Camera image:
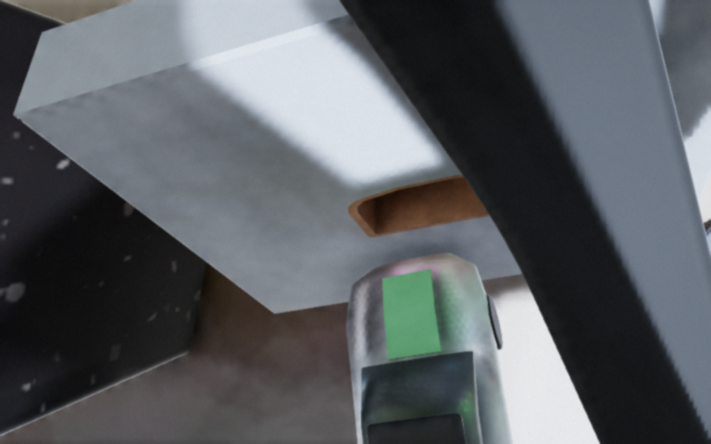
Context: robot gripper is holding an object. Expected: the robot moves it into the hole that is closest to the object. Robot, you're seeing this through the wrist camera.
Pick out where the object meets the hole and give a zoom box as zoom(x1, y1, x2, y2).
zoom(301, 34, 711, 444)
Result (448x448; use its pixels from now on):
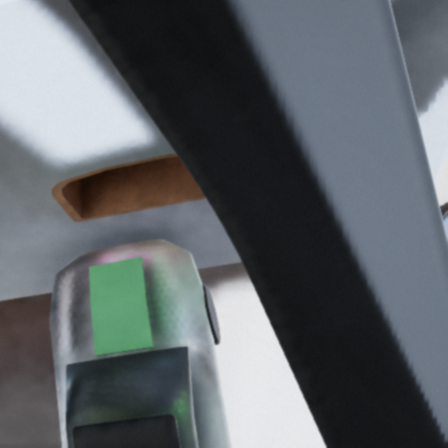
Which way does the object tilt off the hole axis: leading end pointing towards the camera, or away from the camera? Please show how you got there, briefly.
Leading end at [120, 249]
20 mm back along its center line: [137, 375]
If it were straight, that would be at [132, 374]
The difference has a component of 2.1 px away from the camera
At about 1.78 px/mm, that's 2.1 / 1.78 = 1.2 mm
Its back end leans asin(1.2 / 20) = 3° that way, so its leading end points towards the camera
Answer: Towards
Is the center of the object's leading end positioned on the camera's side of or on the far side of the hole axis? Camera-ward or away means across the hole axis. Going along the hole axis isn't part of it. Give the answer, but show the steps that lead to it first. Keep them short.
Leading end at [120, 249], hole at [149, 185]
Gap along the axis ≈ 4.8 mm
Pushed straight in, it lands at [118, 223]
Its miss has a component of 34.6 px away from the camera
Scale that way ≈ 3.15 px/mm
Offset = 34.6 / 3.15 = 11.0 mm
Answer: Far side
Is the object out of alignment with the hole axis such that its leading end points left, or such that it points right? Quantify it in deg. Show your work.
Leading end at [120, 249]
20 mm back along its center line: [137, 375]
If it were straight, that would be at [132, 374]
The difference has a component of 4.6 px right
At about 6.91 px/mm, that's 4.6 / 6.91 = 0.7 mm
Its back end leans asin(0.7 / 20) = 2° that way, so its leading end points left
Answer: Left, 2°
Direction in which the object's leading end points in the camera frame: [-0.08, -0.89, 0.45]
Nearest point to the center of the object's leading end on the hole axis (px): [152, 213]
